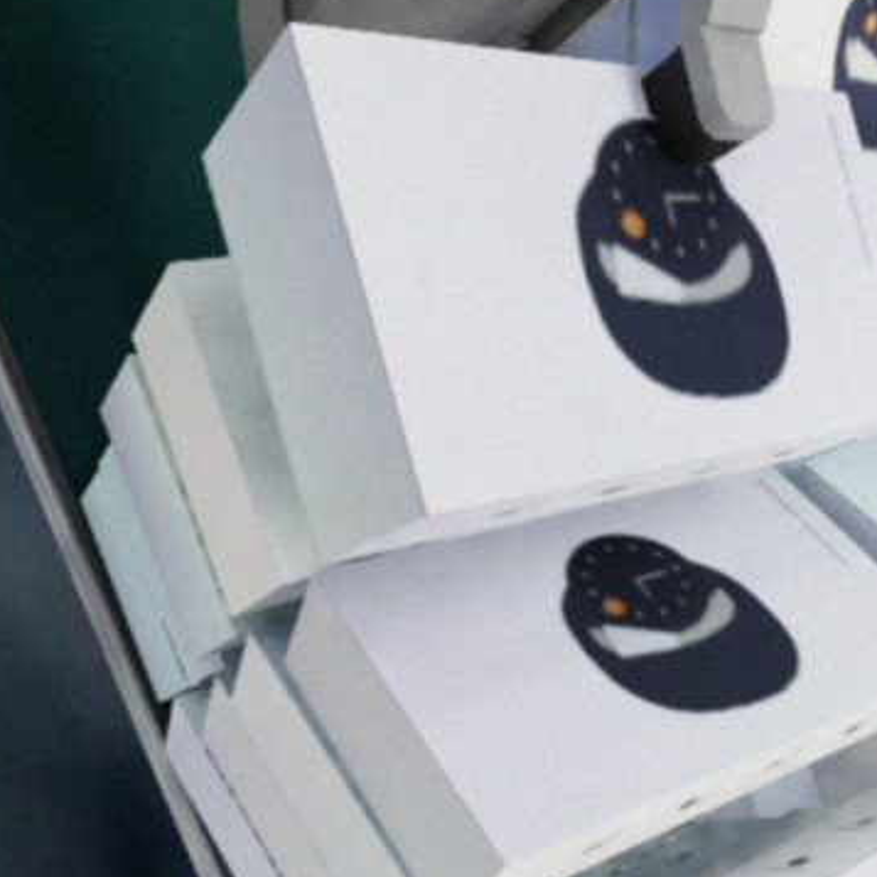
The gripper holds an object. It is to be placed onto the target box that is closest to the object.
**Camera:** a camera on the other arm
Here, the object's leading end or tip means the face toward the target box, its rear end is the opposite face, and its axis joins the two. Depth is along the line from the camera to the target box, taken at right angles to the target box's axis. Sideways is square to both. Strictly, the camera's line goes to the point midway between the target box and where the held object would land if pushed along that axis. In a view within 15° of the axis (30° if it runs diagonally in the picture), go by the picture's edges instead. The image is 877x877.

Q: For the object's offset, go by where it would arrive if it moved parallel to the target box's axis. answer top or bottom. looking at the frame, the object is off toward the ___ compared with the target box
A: bottom
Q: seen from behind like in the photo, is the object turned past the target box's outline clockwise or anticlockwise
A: clockwise
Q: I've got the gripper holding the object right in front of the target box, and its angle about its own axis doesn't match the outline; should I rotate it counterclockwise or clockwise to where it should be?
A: Rotate it 2.1° counterclockwise.
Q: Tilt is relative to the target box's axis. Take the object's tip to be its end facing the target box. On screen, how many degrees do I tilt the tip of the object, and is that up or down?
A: 4.0°, down
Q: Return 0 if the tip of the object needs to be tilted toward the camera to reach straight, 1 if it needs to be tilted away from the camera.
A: 1
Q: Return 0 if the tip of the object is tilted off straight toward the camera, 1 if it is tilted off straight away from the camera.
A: 0
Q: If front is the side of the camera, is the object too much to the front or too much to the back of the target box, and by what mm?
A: Too much to the front, 12 mm.
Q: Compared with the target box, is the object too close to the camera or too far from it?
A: Too close
